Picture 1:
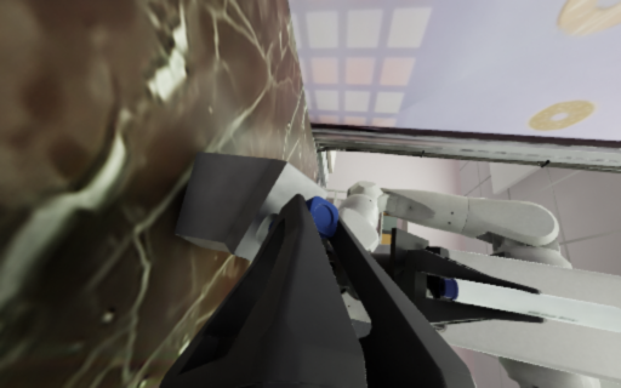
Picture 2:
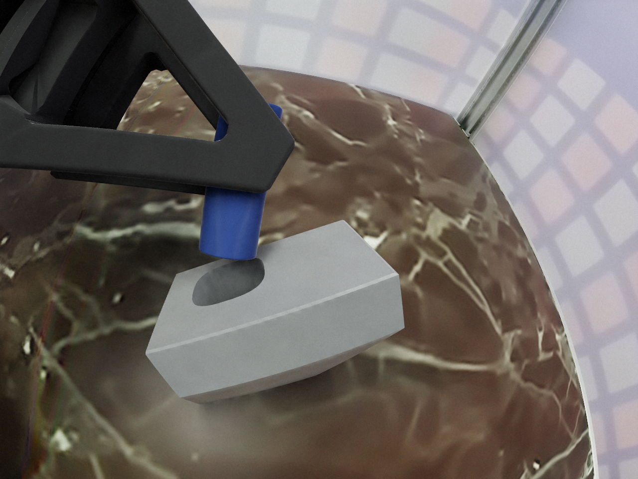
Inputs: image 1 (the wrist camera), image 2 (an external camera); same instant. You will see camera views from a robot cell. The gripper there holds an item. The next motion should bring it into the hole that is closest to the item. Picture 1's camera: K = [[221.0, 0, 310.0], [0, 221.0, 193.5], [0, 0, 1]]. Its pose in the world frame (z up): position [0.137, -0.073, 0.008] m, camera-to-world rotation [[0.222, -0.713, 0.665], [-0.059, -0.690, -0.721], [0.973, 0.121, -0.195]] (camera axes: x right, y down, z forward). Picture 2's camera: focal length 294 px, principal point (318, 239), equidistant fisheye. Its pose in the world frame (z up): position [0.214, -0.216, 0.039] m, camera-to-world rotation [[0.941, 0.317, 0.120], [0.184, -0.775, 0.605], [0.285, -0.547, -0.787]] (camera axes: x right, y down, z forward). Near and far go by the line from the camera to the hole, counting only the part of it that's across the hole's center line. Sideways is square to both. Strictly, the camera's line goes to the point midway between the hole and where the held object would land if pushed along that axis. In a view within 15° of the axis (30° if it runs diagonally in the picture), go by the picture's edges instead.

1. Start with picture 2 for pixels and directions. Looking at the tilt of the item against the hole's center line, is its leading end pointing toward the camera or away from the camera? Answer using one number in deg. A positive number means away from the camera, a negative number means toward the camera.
-6
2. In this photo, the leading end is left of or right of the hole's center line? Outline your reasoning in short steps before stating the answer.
Leading end at (227, 252), hole at (227, 279)
Gap along the axis ≈ 7.2 mm
Pushed straight in, it lands at (236, 274)
Its miss has a component of 10.0 px right
Scale that way ≈ 3.55 px/mm
Offset = 10.0 / 3.55 = 2.8 mm
=> Right
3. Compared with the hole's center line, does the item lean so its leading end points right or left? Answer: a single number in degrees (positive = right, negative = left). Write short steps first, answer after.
Leading end at (227, 252)
10 mm back along its center line: (232, 215)
If it were straight, that would be at (214, 218)
The difference has a component of 18.5 px right
At about 3.79 px/mm, that's 18.5 / 3.79 = 4.9 mm
Its tail end leans asin(4.9 / 10) = 29° that way, so its leading end points left
=> -29
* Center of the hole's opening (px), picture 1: (274, 232)
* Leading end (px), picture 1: (280, 231)
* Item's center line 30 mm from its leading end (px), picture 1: (311, 220)
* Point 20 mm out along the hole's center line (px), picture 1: (291, 245)
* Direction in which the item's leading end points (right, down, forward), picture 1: [-0.58, 0.30, 0.75]
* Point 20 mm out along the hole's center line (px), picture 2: (200, 213)
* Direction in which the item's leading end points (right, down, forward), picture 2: [-0.18, 0.98, 0.12]
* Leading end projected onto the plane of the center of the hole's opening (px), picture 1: (275, 227)
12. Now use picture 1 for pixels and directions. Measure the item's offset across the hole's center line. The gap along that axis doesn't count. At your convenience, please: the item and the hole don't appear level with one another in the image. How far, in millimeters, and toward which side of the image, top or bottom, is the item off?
Toward the top, 2.3 mm
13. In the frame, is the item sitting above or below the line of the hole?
Above
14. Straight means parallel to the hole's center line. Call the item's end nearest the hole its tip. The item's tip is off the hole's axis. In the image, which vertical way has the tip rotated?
Down
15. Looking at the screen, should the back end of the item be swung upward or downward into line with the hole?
downward
